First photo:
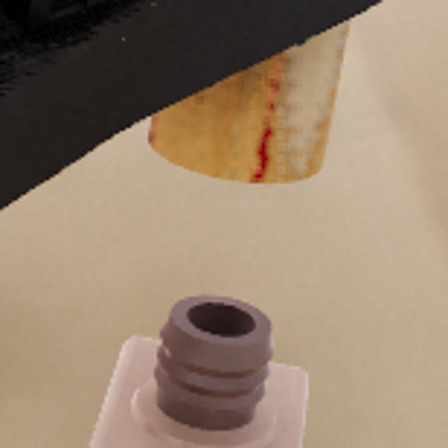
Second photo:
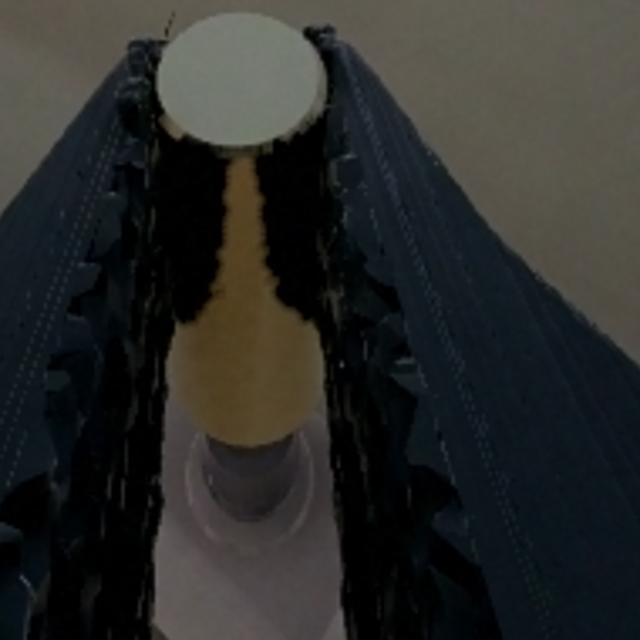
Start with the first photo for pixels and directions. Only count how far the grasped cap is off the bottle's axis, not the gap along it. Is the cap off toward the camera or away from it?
toward
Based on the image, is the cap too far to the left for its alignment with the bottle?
Yes
